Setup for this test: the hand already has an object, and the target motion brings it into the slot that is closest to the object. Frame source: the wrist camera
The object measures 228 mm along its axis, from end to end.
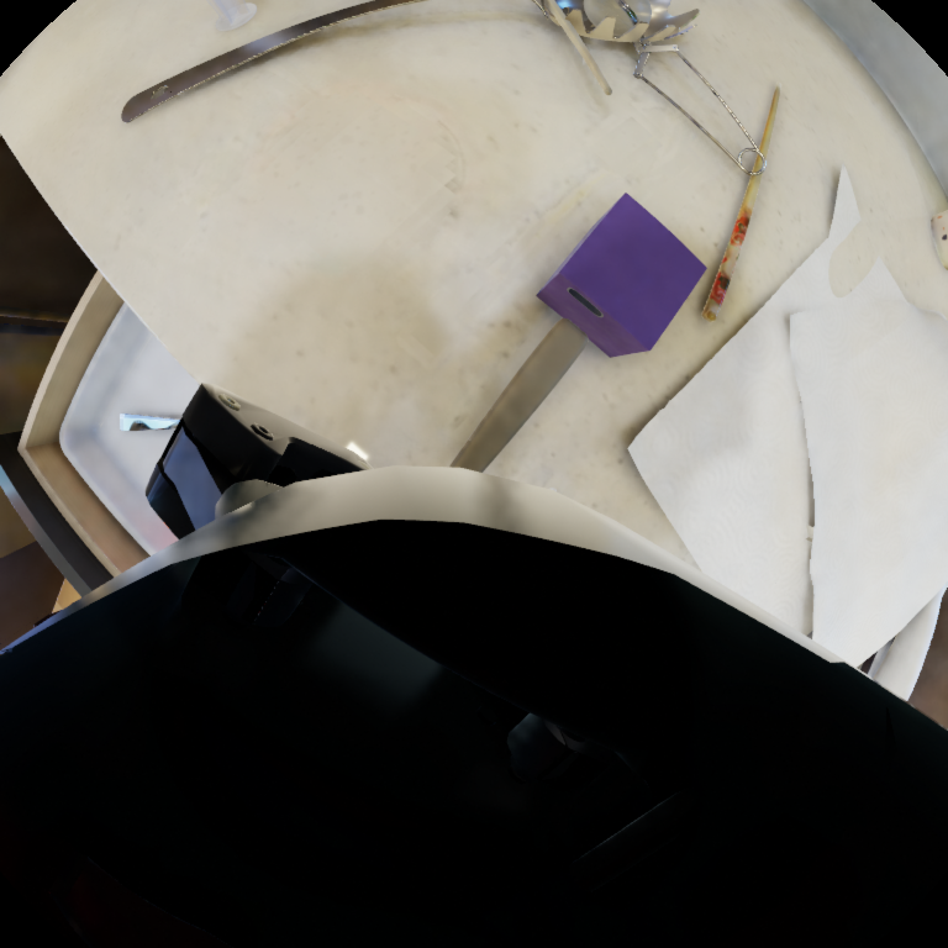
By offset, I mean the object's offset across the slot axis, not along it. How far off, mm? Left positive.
-3 mm
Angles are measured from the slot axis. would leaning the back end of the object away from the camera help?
no
